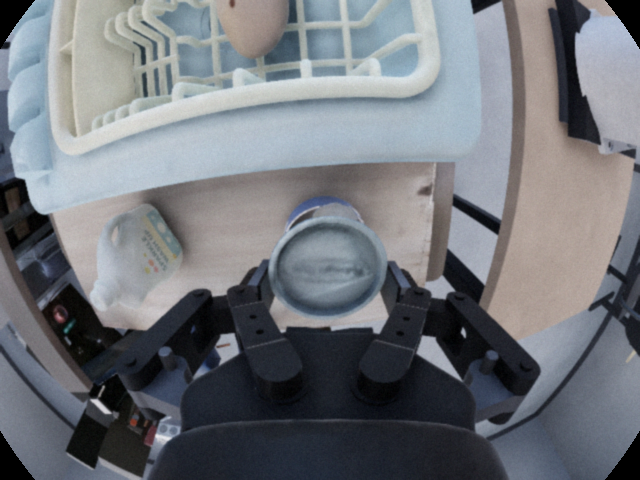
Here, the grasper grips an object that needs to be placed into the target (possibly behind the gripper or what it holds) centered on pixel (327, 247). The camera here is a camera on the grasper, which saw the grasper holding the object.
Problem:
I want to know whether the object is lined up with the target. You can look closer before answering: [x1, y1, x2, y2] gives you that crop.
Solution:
[180, 150, 370, 340]
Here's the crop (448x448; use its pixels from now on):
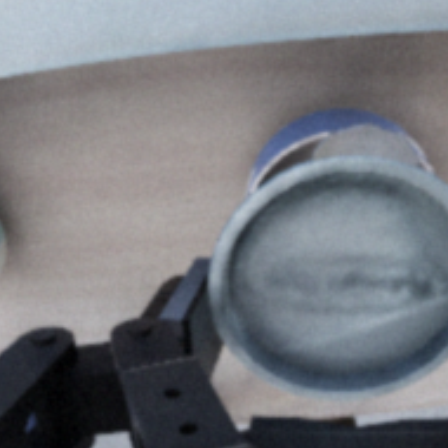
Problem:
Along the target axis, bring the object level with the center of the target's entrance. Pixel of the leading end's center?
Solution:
(337, 215)
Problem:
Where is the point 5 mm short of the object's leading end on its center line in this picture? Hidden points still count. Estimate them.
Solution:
(350, 286)
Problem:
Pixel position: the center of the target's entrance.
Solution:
(346, 230)
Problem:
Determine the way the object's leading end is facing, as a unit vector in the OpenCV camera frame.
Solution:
[-0.08, -0.40, 0.91]
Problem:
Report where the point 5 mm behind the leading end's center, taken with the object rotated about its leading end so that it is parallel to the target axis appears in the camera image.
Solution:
(350, 286)
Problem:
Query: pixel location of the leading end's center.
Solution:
(348, 275)
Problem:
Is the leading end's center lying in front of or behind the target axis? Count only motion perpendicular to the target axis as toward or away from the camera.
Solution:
In front
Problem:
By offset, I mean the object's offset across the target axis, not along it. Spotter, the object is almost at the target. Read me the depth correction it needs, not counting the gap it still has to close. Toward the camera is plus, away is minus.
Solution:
-5 mm
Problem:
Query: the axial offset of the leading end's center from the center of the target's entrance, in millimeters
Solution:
34 mm
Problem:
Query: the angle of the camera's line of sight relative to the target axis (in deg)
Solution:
27 degrees
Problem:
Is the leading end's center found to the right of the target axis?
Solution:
No
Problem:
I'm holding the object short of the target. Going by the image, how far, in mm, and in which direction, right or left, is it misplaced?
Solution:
2 mm, left
